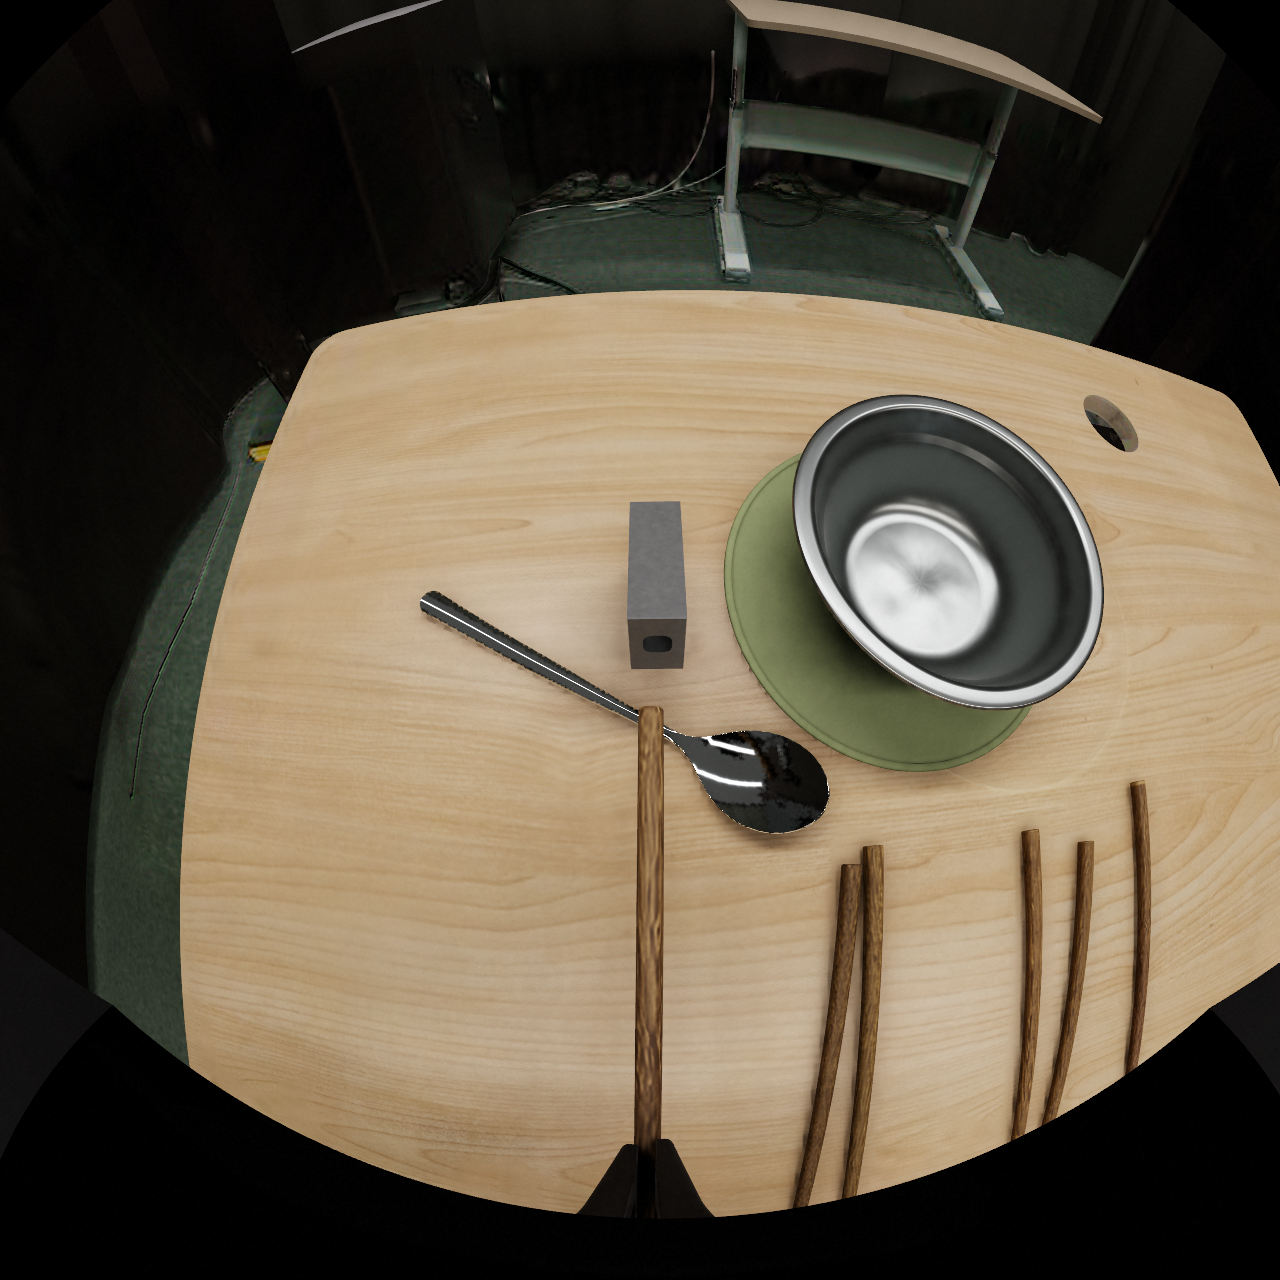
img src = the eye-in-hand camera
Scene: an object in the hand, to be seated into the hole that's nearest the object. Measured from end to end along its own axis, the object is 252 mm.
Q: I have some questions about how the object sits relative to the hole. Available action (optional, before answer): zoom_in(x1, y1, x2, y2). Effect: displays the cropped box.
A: zoom_in(510, 540, 780, 810)
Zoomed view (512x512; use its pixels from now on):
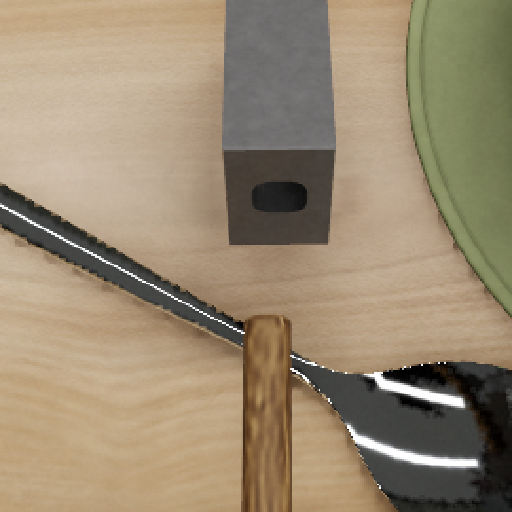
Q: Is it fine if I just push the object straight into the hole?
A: Not yet. Shift the object 2.2 mm right and 4.0 mm farther from the camera. Then guide it straight in.
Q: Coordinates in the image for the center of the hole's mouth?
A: [279, 197]
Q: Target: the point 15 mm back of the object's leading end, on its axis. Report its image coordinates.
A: [267, 413]
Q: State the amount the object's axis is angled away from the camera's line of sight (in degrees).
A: 63
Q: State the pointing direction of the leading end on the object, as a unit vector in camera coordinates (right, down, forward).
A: [0.01, -0.82, 0.57]
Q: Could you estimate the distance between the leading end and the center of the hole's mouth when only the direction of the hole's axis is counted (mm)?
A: 25.7
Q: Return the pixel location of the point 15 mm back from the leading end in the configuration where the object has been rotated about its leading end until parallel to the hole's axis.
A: [267, 413]
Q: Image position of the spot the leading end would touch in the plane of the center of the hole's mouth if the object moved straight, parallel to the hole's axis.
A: [266, 184]
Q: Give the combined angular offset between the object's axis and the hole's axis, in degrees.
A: 1
